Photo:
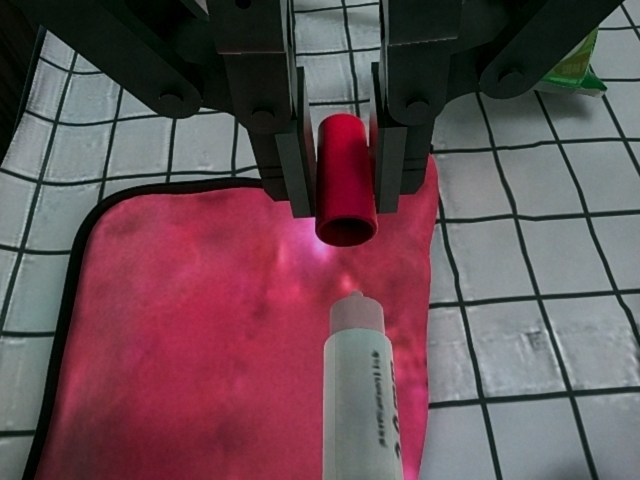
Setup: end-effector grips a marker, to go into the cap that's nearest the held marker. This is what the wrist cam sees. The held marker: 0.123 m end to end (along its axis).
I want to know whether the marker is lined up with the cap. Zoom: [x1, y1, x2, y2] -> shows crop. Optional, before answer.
[160, 60, 540, 440]
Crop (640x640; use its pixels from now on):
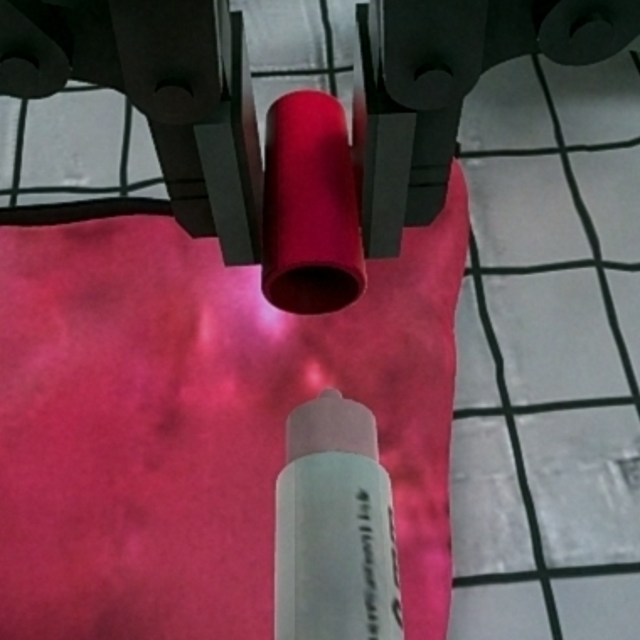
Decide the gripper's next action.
Swing the marker's rear end 12° away from the camera, pivoting on its leading end. Move the marker 1.5 mm left and 0.9 mm away from the camera. Then push it straight in.
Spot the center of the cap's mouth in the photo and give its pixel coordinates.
(313, 290)
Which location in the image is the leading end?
(329, 389)
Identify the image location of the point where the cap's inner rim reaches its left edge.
(269, 292)
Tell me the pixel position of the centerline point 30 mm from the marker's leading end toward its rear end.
(337, 586)
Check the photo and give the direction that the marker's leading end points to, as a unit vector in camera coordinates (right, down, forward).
[0.01, -0.73, 0.68]
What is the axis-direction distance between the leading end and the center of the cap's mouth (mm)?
17.7 mm
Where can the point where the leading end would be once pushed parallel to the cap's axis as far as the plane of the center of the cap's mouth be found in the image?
(323, 286)
